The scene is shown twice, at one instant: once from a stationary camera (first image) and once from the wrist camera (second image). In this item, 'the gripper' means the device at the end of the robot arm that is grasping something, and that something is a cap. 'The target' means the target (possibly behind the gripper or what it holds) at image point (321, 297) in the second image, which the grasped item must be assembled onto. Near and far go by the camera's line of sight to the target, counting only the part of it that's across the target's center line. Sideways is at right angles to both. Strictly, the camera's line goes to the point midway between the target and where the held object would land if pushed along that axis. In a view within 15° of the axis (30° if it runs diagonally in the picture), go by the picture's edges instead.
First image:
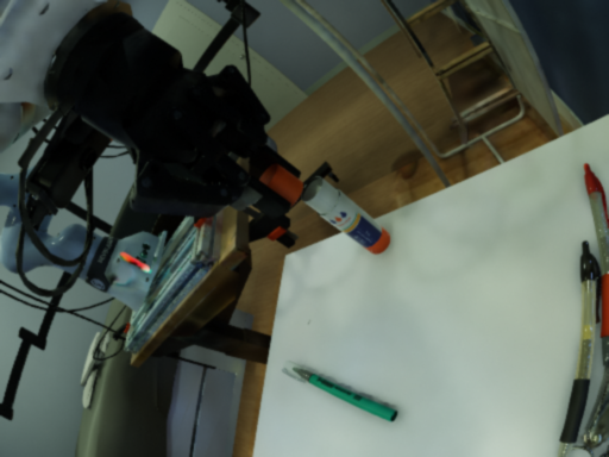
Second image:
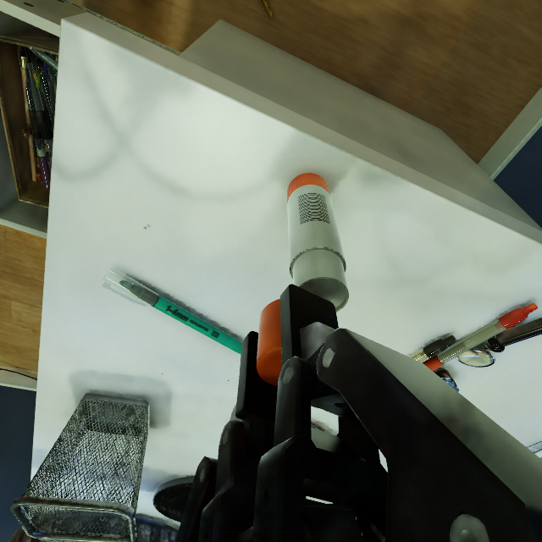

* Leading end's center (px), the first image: (291, 195)
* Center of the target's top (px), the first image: (311, 188)
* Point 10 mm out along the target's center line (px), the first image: (302, 181)
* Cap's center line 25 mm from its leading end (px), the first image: (266, 178)
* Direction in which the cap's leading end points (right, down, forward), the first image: [0.73, 0.47, 0.50]
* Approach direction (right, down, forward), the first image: [0.71, 0.46, 0.53]
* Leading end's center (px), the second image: (291, 320)
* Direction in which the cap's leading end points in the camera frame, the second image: [0.03, -0.61, 0.79]
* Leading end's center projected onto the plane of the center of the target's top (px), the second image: (291, 303)
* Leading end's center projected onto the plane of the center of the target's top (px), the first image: (301, 202)
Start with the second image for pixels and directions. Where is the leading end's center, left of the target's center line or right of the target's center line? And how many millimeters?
Left, 13.5 mm
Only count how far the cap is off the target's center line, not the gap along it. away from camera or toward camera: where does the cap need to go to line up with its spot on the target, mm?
toward camera, 2.2 mm
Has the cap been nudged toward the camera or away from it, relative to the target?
Away from it
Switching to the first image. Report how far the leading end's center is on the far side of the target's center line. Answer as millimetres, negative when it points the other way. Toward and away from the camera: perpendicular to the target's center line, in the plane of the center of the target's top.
0.5
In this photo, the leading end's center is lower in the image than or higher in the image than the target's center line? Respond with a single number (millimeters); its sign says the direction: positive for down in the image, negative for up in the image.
13.6
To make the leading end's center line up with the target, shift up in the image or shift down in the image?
Up
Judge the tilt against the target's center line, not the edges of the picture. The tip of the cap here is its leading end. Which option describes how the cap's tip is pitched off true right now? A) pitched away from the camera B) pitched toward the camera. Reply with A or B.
B
